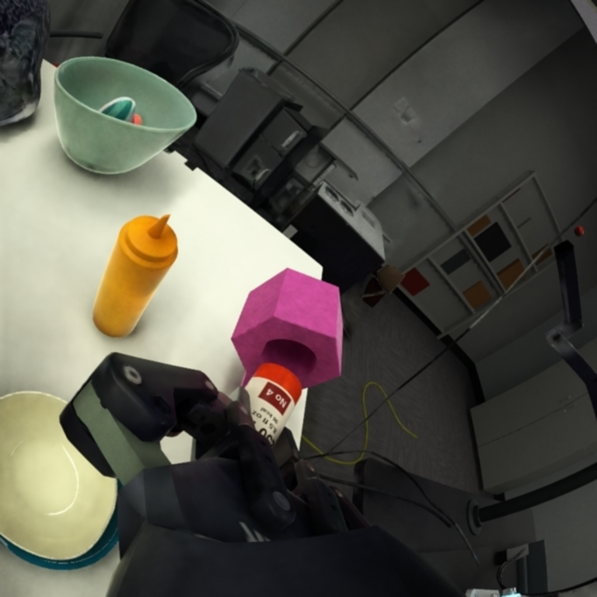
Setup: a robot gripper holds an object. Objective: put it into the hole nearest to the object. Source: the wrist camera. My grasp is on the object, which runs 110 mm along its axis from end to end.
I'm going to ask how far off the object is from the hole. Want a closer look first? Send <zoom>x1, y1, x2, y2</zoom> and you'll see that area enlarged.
<zoom>180, 310, 330, 460</zoom>
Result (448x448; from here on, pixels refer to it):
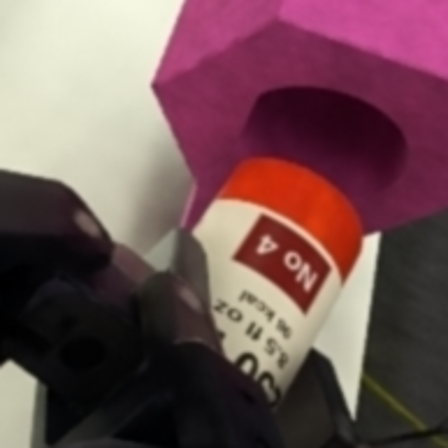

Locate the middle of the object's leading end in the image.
(296, 207)

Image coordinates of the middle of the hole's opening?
(318, 147)

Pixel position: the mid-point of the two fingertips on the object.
(219, 327)

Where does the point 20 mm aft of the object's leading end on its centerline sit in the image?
(253, 277)

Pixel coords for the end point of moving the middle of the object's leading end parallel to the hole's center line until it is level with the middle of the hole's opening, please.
(303, 172)

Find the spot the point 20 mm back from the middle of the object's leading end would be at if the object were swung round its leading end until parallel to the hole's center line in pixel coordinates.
(279, 288)

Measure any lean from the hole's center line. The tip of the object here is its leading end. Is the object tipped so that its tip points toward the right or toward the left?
Its tip points toward the right.

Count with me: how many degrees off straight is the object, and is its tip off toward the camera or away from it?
2 degrees, away from the camera.

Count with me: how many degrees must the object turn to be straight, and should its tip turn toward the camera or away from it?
2 degrees, toward the camera.

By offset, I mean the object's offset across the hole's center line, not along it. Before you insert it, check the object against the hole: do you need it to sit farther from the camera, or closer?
Closer
